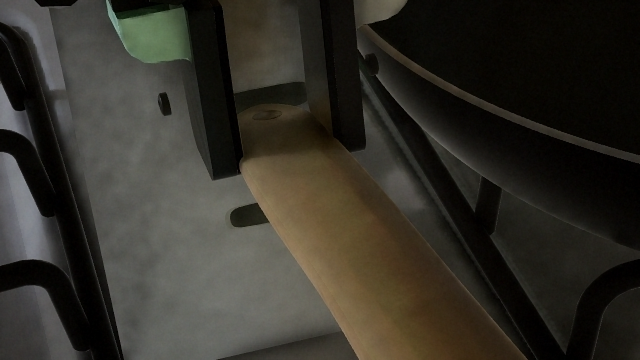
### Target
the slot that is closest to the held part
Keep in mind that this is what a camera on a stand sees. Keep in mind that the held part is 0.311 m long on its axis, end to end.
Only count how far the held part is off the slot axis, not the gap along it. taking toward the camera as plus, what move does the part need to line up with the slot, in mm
-2.6 mm

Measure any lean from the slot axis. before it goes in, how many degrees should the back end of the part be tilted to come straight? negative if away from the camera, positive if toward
-20.3°

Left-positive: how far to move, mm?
-1.8 mm

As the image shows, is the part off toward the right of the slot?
No
